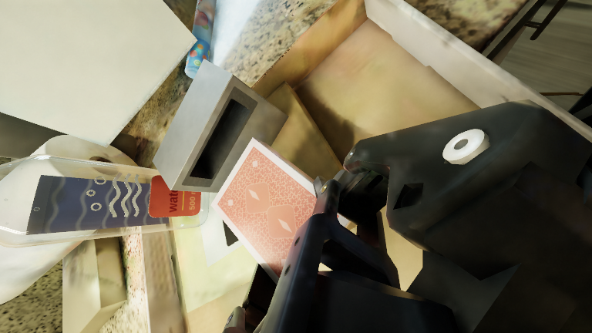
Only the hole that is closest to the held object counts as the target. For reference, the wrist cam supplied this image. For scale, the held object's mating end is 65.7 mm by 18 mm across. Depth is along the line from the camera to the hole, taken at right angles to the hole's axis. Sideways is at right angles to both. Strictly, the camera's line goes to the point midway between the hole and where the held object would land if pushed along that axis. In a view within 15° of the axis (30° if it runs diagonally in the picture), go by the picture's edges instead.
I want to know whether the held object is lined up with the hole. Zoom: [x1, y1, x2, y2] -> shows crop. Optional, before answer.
[180, 60, 370, 250]
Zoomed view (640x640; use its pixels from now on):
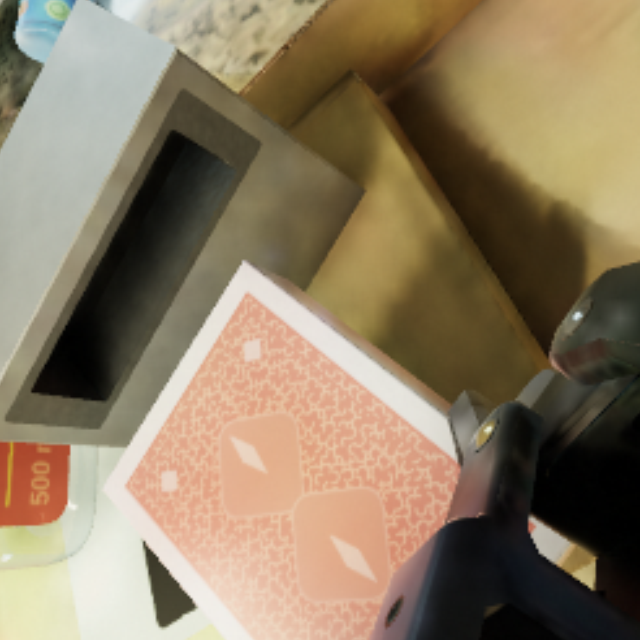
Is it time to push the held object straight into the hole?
Not yet. Tilt the held object's back end 4° toward the viewer, pivoting on its leading end. Move the held object 7.8 mm toward the top of the picture and 20.2 mm toward the viewer. Then slide it straight in.
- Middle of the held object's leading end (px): (195, 381)
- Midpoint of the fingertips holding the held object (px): (401, 554)
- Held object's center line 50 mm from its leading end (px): (334, 513)
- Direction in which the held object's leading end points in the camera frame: [-0.72, -0.55, 0.43]
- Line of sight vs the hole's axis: 39°
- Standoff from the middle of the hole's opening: 18.1 mm
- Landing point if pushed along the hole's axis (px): (158, 343)
